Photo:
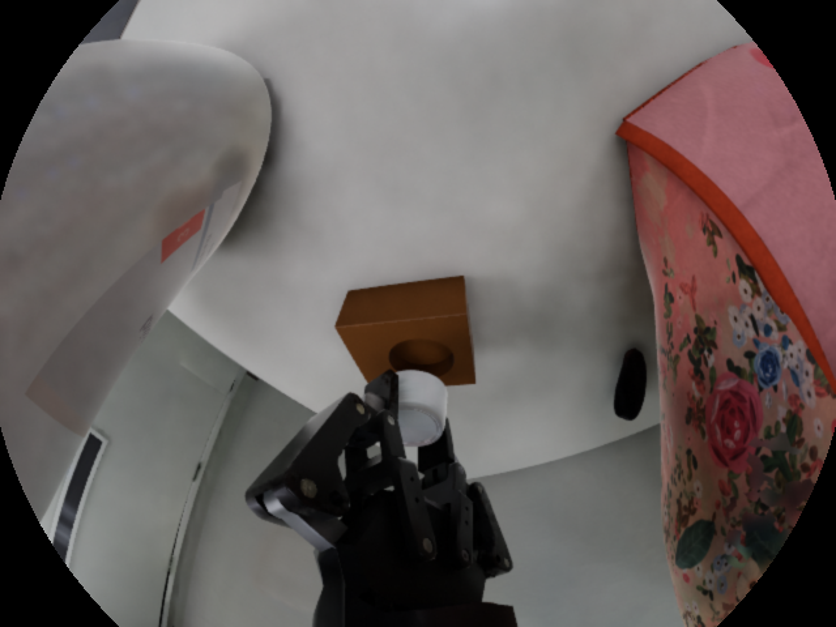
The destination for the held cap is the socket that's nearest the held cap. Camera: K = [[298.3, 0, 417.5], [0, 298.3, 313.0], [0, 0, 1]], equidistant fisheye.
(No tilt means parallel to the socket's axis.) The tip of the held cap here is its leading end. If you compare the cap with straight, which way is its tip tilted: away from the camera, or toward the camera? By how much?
Away from the camera, 11.1 degrees
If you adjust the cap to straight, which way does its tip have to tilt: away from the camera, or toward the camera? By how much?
Toward the camera, 11.1 degrees
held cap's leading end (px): (412, 394)
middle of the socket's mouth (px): (421, 360)
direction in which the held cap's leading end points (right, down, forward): [0.07, -0.53, 0.84]
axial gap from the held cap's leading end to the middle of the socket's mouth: 2.8 cm
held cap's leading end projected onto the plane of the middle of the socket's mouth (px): (416, 360)
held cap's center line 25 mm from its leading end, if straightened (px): (409, 430)
